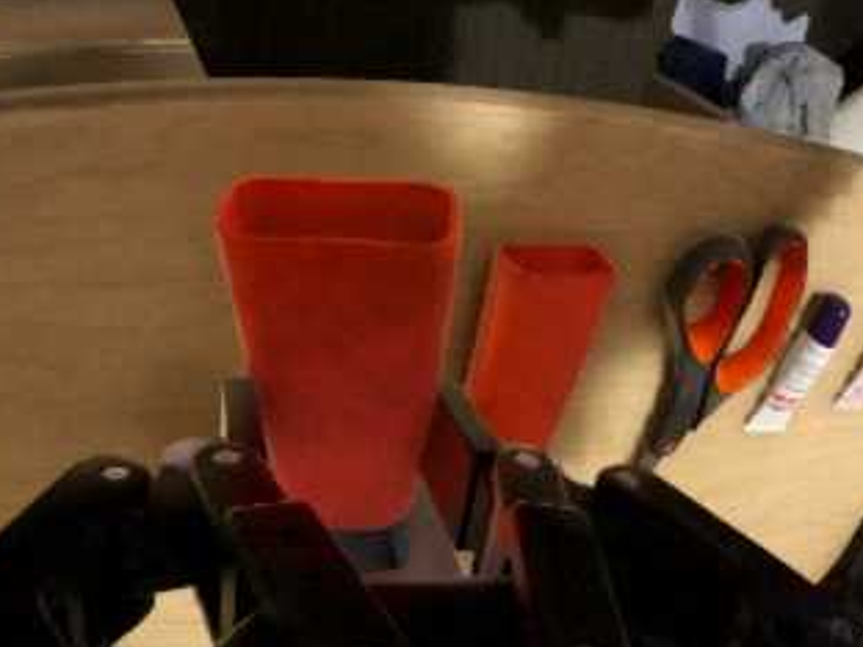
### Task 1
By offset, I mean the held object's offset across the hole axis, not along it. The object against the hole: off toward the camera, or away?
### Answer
away
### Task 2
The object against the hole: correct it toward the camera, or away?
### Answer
toward the camera
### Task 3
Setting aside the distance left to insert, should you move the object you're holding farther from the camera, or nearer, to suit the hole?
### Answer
Nearer
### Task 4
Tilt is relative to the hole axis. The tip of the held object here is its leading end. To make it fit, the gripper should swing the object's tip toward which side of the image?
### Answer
Left
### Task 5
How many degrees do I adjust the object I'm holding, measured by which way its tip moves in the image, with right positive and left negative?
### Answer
-6°
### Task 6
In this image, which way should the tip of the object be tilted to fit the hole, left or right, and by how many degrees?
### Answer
Left, 6 degrees
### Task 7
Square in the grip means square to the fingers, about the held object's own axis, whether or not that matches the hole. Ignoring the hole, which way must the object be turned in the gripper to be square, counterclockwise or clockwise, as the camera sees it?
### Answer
It must be turned counterclockwise in the gripper.
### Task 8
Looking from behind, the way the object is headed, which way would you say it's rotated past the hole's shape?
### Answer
Clockwise.
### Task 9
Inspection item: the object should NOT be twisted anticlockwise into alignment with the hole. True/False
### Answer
False
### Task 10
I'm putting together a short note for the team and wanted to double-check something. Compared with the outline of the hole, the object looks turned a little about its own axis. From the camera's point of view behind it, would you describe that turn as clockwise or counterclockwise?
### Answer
Clockwise
